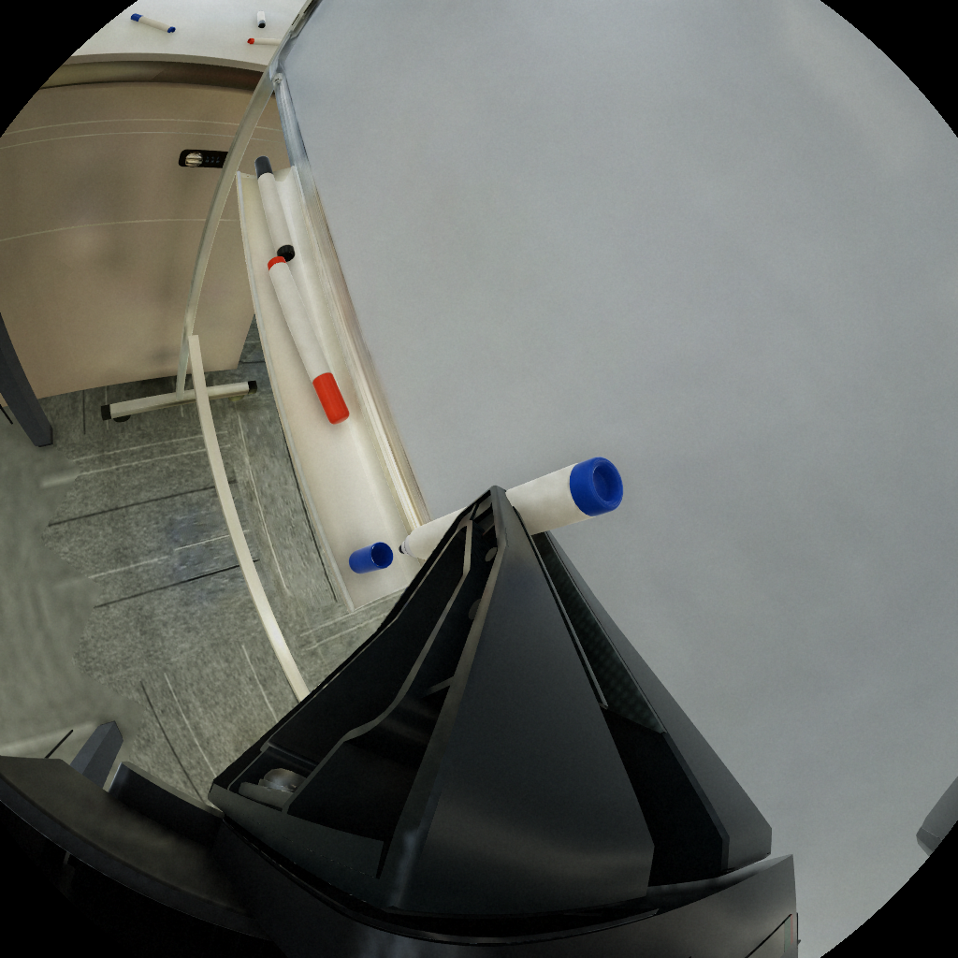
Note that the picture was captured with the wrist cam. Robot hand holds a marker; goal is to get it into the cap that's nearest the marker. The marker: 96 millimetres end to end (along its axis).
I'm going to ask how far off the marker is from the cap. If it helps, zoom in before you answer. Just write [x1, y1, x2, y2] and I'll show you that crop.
[340, 500, 460, 620]
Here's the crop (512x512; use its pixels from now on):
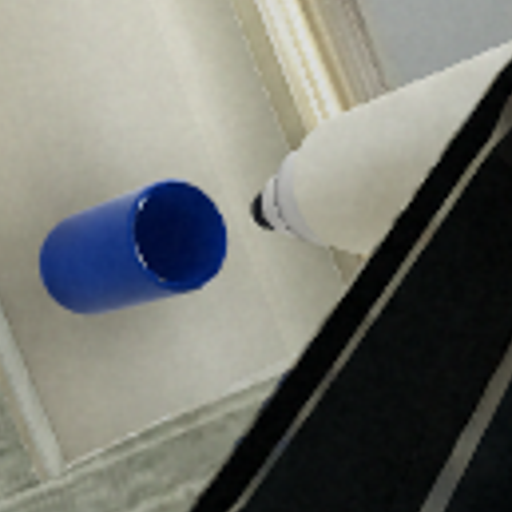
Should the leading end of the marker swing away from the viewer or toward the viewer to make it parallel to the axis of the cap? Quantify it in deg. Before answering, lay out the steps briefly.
If it were straight, the marker would be seen about 31° from end-on
It's seen about 23° from end-on
Its tail end leans 31 - 23 = 8° toward the viewer, so its leading end points away from the viewer
Answer: toward, 8°
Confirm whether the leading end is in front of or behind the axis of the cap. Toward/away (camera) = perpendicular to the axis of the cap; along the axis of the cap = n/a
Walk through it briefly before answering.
Leading end at (259, 213), cap at (179, 235)
Gap along the axis ≈ 11.9 mm
Pushed straight in, it lands at (197, 233)
Its miss has a component of 17.7 px away from the viewer
Scale that way ≈ 9.45 px/mm
Offset = 17.7 / 9.45 = 1.9 mm
Answer: behind
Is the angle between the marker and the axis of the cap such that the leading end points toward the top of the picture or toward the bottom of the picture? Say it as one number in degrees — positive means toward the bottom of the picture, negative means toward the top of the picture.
0
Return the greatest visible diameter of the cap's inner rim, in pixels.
97 px
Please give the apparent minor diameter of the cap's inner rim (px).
84 px
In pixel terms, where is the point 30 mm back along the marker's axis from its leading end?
(413, 166)
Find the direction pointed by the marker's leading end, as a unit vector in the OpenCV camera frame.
[-0.54, 0.26, 0.80]
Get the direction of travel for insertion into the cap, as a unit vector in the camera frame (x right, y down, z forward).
[-0.64, 0.30, 0.71]
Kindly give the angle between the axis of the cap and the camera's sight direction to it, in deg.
28°
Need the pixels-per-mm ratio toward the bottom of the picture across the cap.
10.9
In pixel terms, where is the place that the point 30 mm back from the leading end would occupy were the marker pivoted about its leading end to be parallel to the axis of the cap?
(458, 148)
